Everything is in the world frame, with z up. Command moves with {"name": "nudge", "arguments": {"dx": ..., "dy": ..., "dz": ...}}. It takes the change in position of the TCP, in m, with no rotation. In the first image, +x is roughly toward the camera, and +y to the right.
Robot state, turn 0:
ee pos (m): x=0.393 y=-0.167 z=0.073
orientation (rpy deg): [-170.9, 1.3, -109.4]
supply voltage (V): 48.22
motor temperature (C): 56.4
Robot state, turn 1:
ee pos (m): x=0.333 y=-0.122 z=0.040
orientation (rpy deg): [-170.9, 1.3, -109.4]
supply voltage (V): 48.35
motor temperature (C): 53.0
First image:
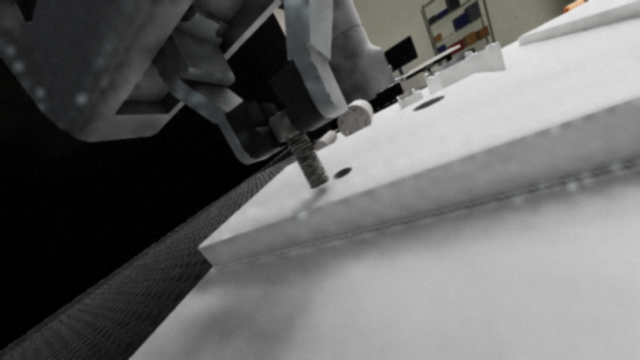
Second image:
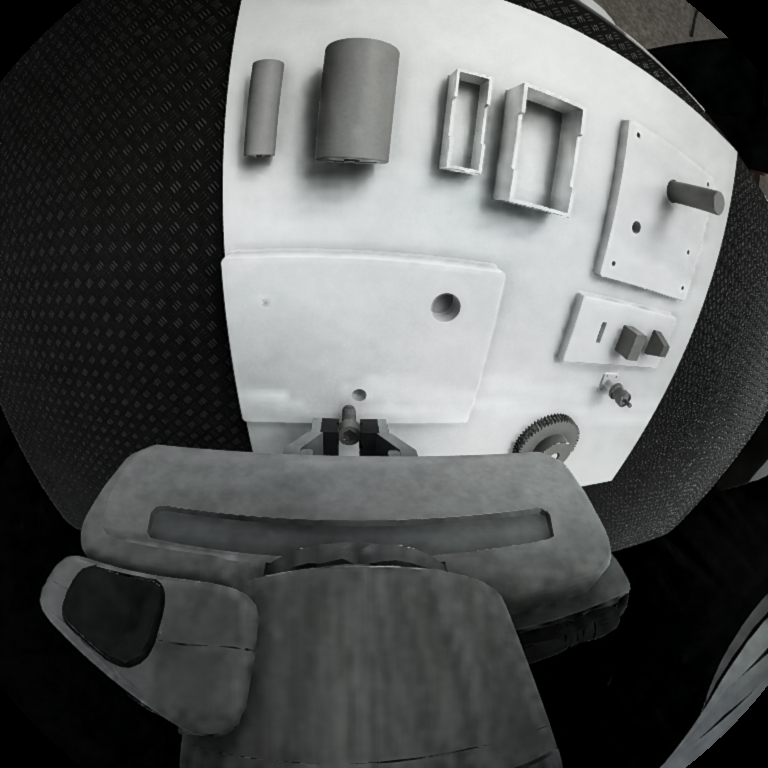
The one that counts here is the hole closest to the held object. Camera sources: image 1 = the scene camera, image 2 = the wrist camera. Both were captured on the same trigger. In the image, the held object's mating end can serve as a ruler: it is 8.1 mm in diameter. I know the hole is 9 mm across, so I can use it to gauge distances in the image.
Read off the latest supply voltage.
48.35 V
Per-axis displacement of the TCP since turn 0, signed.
x=-0.060 y=0.045 z=-0.033
